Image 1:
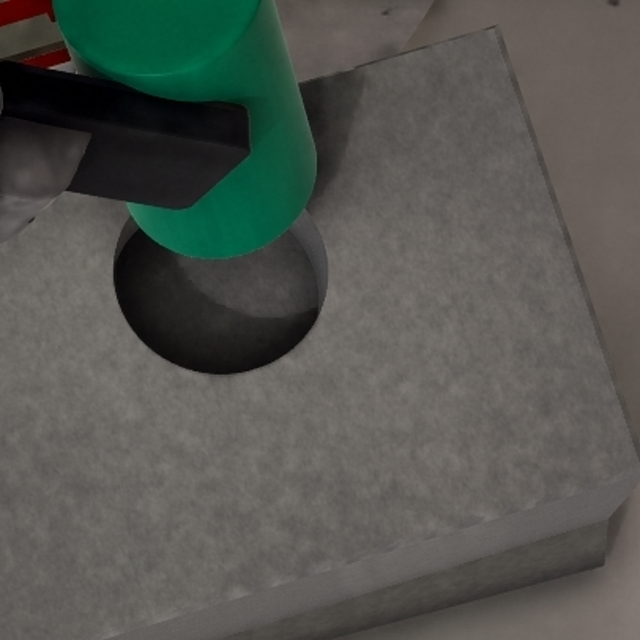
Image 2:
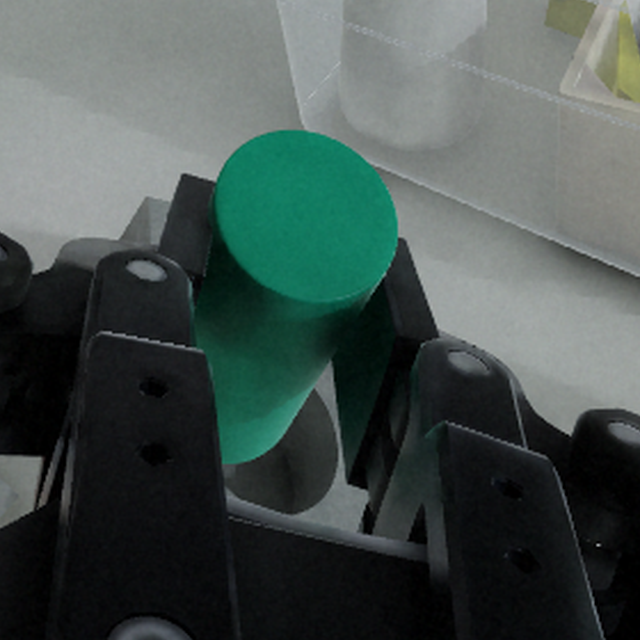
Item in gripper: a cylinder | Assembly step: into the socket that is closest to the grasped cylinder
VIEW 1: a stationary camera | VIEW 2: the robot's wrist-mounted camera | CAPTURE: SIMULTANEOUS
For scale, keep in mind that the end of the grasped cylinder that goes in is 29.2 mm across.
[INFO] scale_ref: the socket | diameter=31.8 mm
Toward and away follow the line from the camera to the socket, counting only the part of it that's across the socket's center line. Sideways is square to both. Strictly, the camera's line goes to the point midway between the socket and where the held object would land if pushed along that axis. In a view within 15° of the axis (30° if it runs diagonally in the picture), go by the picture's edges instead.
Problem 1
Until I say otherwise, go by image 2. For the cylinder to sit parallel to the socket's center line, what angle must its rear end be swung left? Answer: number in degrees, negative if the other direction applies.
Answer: -5
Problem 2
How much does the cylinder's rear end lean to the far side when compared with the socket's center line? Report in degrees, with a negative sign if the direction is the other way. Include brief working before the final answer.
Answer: If it were straight, the cylinder would be seen about 40° from end-on
It's seen about 25° from end-on
Its rear end leans 40 - 25 = 15° to the near side, so its leading end points to the far side
Answer: -15
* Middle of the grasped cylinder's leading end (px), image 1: (219, 171)
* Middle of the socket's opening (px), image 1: (220, 271)
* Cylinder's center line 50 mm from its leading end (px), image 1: (162, 17)
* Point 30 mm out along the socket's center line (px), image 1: (232, 224)
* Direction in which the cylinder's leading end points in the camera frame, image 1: [0.14, 0.37, 0.92]
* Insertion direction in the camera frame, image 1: [-0.07, 0.19, 0.98]
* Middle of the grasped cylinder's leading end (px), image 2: (224, 382)
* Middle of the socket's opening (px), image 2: (268, 428)
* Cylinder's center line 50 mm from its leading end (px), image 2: (291, 249)
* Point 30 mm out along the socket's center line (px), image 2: (344, 343)
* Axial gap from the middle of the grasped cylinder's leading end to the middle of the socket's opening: 7.4 mm
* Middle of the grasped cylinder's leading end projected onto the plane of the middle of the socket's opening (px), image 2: (207, 403)
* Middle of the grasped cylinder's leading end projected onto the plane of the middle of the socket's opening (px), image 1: (216, 183)
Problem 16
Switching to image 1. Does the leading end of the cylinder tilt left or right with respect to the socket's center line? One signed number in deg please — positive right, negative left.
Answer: 12
